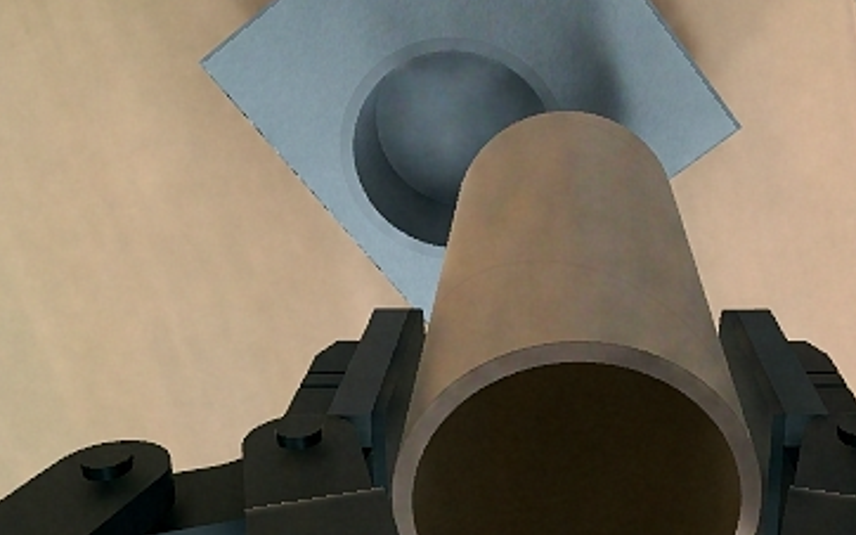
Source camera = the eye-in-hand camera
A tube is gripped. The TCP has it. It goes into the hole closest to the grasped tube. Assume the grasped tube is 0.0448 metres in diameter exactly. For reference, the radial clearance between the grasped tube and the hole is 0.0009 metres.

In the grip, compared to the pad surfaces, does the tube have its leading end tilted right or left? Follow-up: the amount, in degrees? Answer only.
0°

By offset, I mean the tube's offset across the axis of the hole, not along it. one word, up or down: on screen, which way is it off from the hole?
down

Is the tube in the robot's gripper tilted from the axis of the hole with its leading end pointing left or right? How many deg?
0°

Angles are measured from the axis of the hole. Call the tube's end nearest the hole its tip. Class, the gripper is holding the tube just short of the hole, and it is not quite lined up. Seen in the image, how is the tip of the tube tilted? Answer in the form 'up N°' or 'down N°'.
up 4°

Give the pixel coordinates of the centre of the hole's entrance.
[454, 152]

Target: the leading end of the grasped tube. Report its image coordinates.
[566, 216]

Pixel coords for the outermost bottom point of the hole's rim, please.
[458, 248]

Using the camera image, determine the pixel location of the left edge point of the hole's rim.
[353, 152]

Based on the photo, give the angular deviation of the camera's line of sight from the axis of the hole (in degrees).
15°

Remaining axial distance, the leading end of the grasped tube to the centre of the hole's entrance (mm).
Unclear from nearly end-on: roughly 25 to 51 mm. A look from the side would help.

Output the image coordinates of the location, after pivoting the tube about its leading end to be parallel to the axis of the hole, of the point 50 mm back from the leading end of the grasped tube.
[570, 308]

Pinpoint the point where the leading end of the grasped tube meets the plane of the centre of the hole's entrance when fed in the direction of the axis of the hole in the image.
[564, 179]
